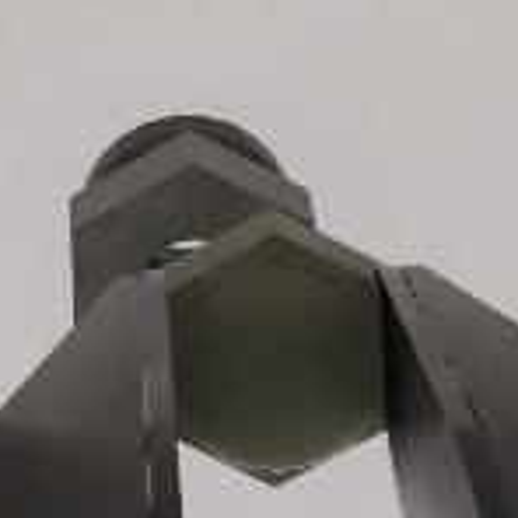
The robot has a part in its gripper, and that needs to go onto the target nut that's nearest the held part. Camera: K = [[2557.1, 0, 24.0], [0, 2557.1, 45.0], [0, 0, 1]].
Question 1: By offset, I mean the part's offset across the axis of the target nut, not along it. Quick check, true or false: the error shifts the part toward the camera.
True
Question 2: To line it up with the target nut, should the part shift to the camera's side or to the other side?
the other side
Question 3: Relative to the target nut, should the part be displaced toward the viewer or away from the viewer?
Away from the viewer
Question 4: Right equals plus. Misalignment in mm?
3.8 mm
